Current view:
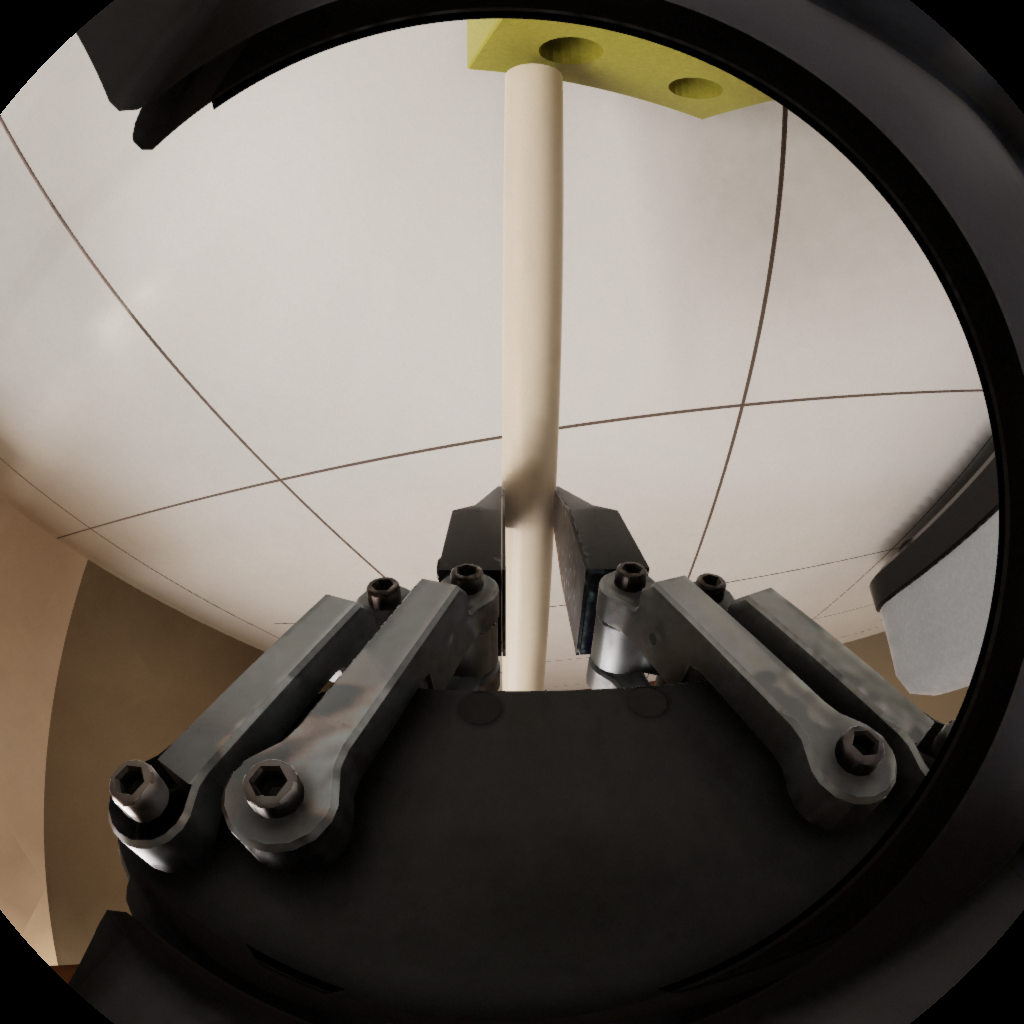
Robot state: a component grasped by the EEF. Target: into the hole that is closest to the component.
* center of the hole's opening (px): (571, 51)
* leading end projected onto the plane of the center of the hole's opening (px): (532, 53)
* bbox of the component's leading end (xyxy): [505, 63, 562, 89]
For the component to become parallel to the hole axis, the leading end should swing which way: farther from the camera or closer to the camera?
closer
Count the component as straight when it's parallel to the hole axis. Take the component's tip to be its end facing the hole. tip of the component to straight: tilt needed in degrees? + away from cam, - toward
-5.6°
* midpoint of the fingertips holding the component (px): (527, 494)
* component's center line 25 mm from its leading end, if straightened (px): (535, 151)
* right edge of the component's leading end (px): (562, 77)
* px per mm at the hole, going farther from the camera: 1.5
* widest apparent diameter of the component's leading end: 57 px
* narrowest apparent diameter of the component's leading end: 26 px
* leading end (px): (533, 77)
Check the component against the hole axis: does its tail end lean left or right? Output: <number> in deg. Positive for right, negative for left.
-1.1
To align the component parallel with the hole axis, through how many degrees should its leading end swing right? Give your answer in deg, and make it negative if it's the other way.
-1.1
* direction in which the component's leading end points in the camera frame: [0.01, -0.92, -0.40]
